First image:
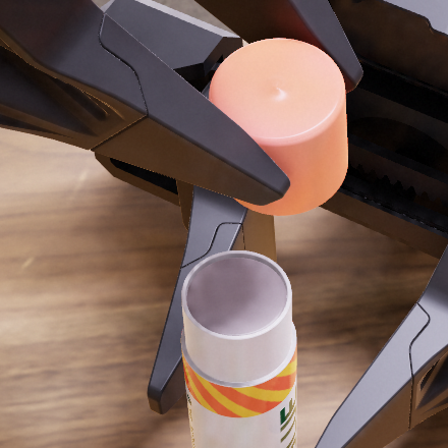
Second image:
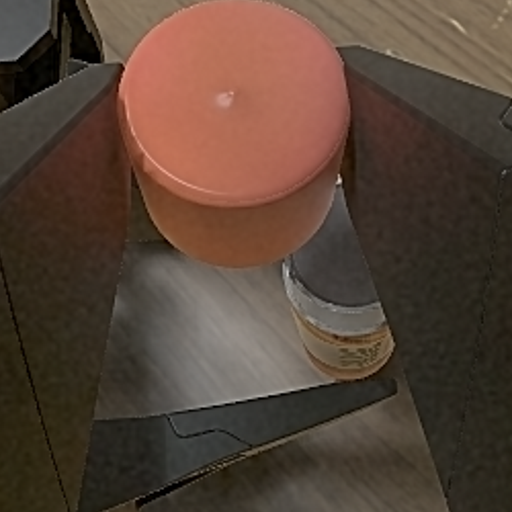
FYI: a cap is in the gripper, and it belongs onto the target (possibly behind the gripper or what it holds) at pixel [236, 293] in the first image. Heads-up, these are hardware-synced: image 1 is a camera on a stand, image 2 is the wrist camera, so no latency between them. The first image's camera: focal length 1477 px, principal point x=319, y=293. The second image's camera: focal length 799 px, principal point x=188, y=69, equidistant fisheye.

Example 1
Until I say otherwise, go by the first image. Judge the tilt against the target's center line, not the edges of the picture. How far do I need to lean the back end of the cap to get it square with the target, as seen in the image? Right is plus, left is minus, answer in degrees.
3°
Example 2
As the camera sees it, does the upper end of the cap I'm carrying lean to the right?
No
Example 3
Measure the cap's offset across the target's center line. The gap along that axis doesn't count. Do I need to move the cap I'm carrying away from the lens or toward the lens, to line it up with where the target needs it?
I need to move it toward the lens.
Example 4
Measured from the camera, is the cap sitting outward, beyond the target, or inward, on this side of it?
Outward
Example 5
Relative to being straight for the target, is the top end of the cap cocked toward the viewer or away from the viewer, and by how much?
Toward the viewer, 6°
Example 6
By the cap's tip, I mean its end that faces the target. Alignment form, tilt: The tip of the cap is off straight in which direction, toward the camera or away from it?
The tip is off straight by 6° away from the camera.
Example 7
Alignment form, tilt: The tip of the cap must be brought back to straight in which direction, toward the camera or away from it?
The tip must be brought back 6° toward the camera.
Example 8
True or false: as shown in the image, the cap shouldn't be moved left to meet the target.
False
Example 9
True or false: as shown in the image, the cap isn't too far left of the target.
True
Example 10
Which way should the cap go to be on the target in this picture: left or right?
left
